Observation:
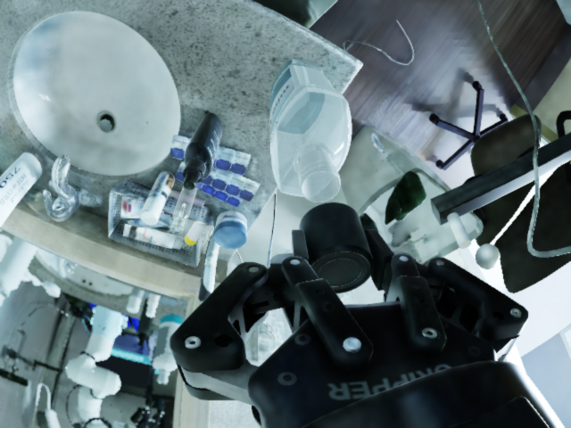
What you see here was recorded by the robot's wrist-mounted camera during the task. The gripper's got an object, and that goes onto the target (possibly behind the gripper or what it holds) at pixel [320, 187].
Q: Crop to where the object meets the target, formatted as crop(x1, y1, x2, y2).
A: crop(210, 110, 410, 310)
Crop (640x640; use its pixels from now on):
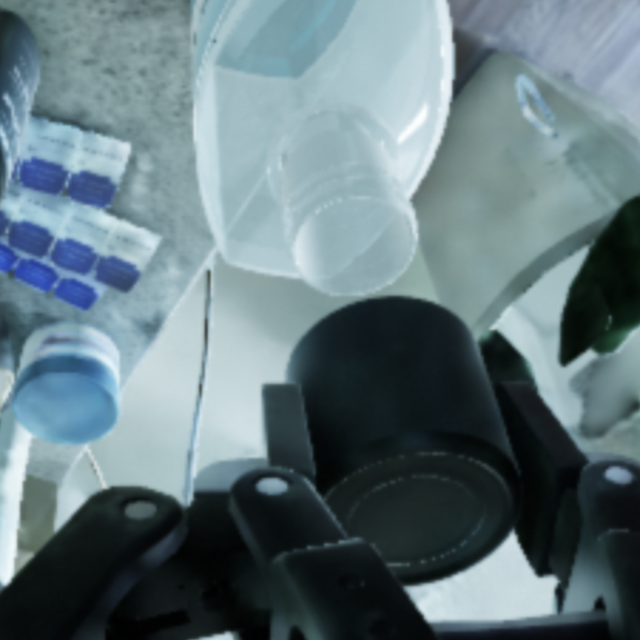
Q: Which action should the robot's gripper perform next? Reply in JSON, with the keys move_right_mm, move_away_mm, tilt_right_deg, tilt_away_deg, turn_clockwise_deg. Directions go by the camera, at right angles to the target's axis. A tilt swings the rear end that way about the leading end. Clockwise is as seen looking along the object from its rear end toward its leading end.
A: {"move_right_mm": 0.6, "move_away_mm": 11.0, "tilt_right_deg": 1, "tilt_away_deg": 6, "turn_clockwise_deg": 0}
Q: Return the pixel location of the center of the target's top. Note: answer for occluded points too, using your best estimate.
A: (354, 247)
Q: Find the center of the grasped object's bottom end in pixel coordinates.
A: (383, 374)
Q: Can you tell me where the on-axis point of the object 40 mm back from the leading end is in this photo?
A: (412, 520)
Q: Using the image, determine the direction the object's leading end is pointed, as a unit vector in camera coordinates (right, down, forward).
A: [-0.01, -0.61, 0.79]
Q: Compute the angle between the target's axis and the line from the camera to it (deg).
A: 38°
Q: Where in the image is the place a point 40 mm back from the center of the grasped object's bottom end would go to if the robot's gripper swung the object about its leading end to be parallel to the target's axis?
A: (419, 532)
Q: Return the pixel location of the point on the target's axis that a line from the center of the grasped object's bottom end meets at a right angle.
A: (393, 407)
